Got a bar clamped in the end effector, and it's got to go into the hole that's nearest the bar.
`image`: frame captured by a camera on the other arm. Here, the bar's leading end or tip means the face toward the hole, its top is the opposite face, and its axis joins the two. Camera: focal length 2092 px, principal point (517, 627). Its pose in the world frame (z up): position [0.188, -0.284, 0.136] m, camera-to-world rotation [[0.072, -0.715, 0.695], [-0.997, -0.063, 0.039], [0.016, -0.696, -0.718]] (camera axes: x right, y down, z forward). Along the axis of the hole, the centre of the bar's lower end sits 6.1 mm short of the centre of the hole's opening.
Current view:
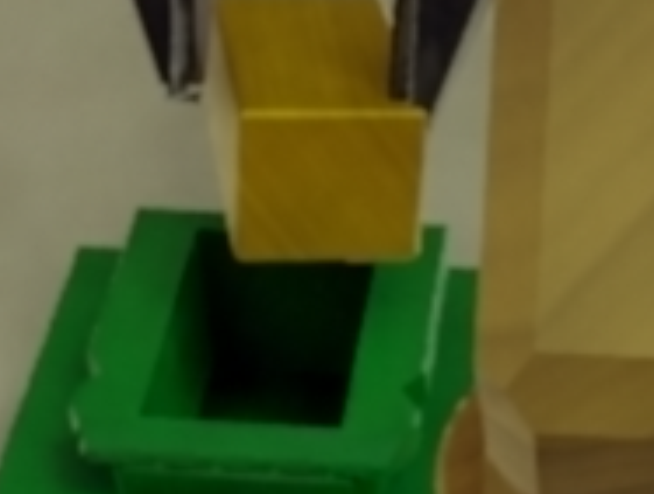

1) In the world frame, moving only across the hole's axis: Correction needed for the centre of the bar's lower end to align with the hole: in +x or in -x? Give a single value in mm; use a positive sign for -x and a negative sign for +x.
11.4
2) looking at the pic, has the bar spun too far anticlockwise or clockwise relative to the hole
anticlockwise
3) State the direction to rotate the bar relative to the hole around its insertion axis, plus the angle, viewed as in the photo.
clockwise, 15.4°
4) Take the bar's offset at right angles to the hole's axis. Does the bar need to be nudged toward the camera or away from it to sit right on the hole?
Toward it
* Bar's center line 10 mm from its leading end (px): (312, 91)
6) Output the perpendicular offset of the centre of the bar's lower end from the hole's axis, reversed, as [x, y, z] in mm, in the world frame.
[-11.4, 2.7, 0.0]
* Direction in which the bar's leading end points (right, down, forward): [-0.10, 0.78, 0.62]
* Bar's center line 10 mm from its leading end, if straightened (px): (302, 98)
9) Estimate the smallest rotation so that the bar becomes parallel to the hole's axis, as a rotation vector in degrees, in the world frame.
[-4, -8, 0]
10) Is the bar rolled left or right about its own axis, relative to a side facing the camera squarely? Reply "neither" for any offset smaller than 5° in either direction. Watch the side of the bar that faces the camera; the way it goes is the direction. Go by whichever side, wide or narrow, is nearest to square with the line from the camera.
Right
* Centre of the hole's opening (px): (265, 323)
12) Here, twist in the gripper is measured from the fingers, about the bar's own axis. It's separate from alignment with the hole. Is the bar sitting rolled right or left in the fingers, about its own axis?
Right
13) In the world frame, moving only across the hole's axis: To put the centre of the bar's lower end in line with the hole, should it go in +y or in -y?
+y
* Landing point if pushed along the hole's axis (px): (312, 250)
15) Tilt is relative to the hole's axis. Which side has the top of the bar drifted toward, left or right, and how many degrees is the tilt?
Right, 5.4°
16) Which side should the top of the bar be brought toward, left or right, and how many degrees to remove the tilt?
Left, 5.4°
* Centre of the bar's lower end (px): (309, 194)
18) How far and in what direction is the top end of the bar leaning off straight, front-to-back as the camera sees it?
6.7° away from the camera
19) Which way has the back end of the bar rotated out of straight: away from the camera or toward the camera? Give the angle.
Away from the camera, 6.7°
